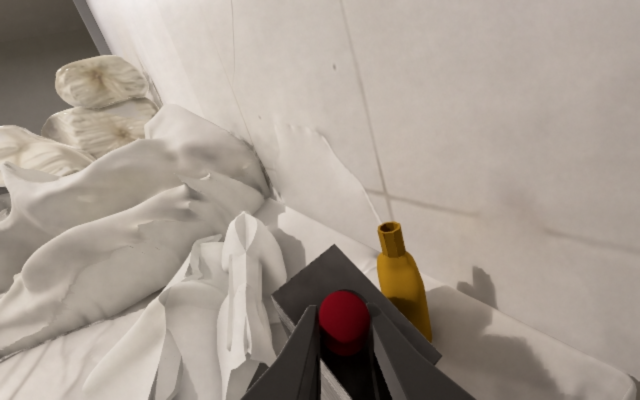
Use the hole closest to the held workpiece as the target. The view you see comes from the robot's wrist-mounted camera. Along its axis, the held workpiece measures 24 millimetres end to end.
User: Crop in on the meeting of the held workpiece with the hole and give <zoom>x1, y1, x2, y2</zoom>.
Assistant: <zoom>250, 240, 410, 400</zoom>
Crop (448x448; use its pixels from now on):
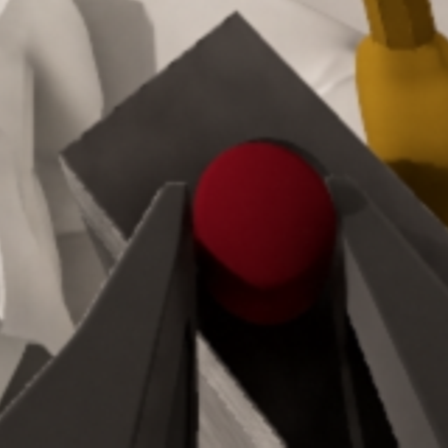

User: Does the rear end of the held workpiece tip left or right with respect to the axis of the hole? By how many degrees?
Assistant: left, 1°

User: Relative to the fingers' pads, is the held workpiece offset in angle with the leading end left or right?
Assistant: left

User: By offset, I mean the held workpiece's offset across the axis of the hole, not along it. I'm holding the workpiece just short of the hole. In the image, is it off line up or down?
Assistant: down
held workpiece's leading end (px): [260, 248]
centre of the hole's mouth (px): [272, 210]
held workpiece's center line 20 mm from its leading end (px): [277, 219]
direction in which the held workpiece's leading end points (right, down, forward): [-0.03, 0.52, 0.85]

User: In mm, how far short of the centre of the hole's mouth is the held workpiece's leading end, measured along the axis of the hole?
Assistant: Unclear from nearly end-on: about 0 to 14 mm. A side view would help.
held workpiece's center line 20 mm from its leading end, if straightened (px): [278, 213]
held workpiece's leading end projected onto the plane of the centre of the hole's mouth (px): [258, 252]
